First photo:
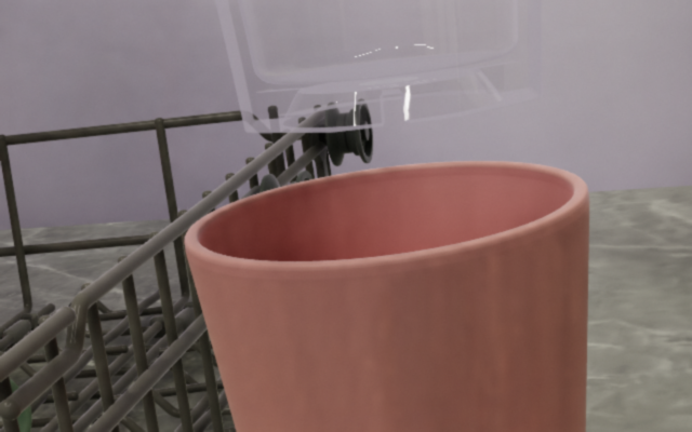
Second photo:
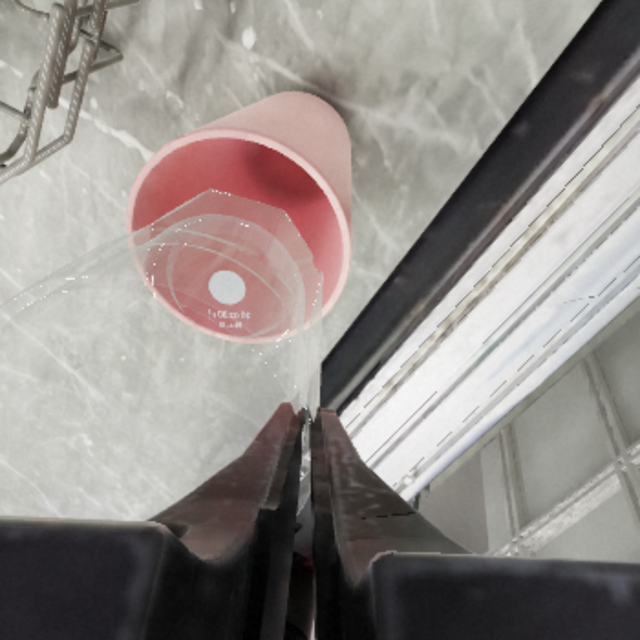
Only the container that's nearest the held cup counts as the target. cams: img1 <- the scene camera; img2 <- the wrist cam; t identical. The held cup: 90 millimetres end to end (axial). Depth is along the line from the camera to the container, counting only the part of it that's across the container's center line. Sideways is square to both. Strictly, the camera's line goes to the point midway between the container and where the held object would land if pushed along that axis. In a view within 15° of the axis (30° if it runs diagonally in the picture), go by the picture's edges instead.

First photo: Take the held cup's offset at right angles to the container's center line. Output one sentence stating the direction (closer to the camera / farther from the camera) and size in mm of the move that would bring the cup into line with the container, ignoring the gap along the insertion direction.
Move it 2 mm farther from the camera.
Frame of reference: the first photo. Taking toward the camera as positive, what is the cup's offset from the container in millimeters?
2 mm
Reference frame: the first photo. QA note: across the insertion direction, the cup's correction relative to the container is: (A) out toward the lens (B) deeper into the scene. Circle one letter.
B
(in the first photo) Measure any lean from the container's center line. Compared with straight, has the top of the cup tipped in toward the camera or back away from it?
It has tipped 4 degrees back away from the camera.
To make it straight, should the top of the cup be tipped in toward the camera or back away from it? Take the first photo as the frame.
It should be tipped 4 degrees in toward the camera.
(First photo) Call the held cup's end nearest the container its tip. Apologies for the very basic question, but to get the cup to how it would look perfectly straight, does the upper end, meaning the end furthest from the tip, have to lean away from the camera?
No
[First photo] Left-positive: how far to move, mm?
4 mm
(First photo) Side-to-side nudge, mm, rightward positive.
-4 mm
